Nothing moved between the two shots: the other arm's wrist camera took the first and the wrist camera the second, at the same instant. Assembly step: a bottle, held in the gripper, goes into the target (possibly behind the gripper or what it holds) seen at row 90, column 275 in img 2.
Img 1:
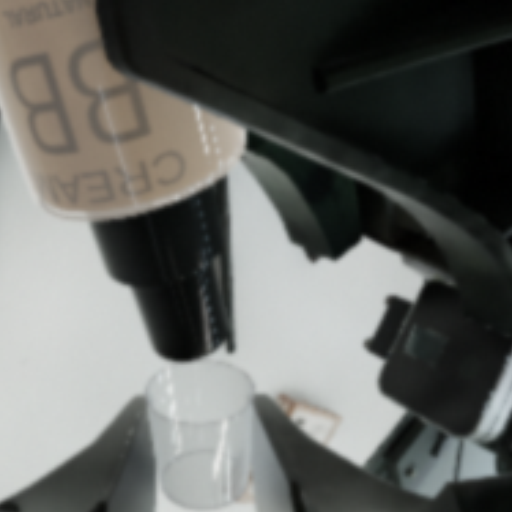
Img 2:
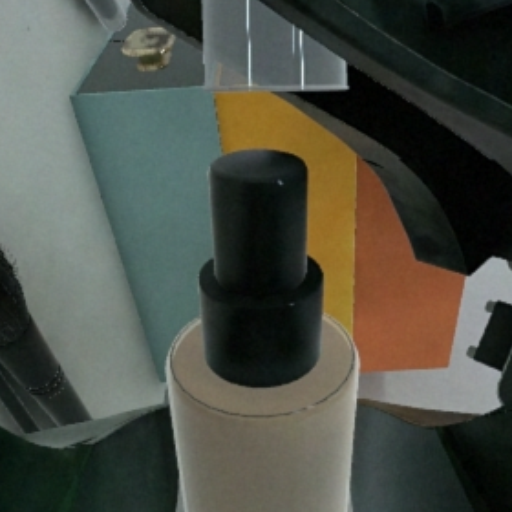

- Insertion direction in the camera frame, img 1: [0.02, 0.91, 0.41]
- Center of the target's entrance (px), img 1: (199, 389)
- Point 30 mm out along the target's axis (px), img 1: (193, 255)
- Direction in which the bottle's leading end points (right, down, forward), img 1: [0.21, 0.82, 0.53]
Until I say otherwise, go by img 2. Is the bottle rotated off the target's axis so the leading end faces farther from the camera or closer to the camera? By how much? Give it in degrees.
14° closer
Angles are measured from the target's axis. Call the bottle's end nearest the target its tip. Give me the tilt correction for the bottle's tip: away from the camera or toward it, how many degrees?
Away from the camera, 14°
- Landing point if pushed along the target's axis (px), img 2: (255, 90)
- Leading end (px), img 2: (257, 162)
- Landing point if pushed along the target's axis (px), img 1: (193, 381)
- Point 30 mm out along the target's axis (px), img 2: (278, 274)
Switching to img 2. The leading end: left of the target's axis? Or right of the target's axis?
Left
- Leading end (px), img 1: (191, 337)
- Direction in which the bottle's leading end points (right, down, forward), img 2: [0.00, -0.87, -0.49]
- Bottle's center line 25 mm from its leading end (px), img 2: (261, 293)
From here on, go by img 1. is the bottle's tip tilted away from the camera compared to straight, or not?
yes
